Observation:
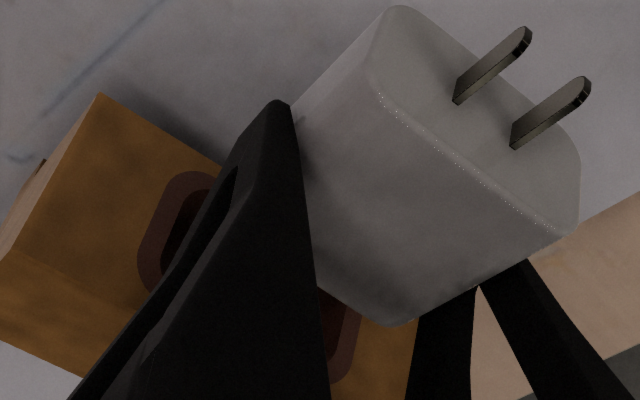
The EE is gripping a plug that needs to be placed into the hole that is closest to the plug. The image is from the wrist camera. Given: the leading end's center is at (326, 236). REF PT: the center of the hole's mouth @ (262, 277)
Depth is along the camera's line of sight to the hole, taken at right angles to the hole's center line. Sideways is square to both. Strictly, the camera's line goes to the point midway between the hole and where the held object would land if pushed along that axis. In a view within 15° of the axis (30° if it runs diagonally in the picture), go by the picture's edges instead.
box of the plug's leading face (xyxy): [224, 146, 414, 329]
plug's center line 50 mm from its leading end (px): (492, 110)
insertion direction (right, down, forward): [-0.58, 0.38, 0.72]
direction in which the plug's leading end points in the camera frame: [-0.55, 0.46, 0.70]
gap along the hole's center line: 27 mm
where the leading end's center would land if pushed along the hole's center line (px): (261, 275)
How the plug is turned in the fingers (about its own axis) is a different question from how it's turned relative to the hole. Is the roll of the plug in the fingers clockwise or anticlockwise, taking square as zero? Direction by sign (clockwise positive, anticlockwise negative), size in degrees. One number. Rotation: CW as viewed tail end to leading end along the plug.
+13
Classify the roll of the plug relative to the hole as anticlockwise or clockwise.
clockwise
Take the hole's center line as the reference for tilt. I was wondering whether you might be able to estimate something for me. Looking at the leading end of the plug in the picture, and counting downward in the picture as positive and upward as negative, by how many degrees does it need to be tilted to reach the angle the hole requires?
-5°
